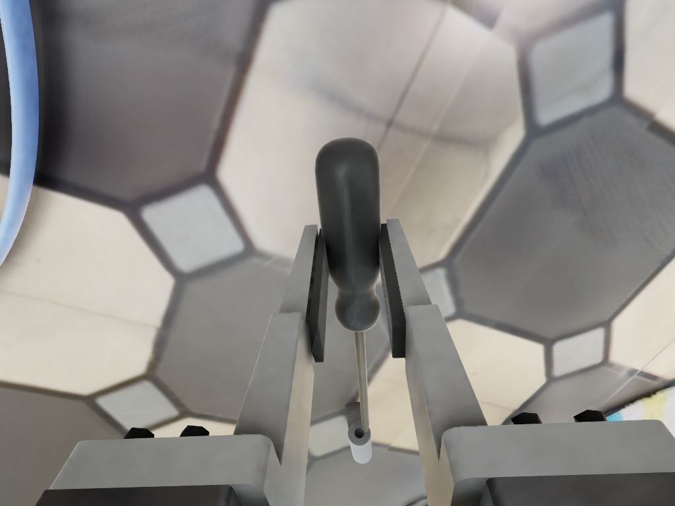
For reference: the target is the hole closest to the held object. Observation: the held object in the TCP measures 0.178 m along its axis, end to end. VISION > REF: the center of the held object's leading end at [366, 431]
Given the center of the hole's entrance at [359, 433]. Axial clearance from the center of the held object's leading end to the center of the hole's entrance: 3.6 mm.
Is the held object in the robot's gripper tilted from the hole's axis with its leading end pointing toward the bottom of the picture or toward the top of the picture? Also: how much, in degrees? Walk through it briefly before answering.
Leading end at [366, 431]
50 mm back along its center line: [363, 388]
If it were straight, that would be at [363, 401]
The difference has a component of 13.0 px toward the top of the picture
At about 2.08 px/mm, that's 13.0 / 2.08 = 6.2 mm
Its rear end leans asin(6.2 / 50) = 7° that way, so its leading end points toward the bottom of the picture
Answer: Down, 7°
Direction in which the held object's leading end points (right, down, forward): [0.08, 0.74, 0.66]
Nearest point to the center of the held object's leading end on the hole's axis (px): [359, 431]
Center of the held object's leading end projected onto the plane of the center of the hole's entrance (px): [366, 433]
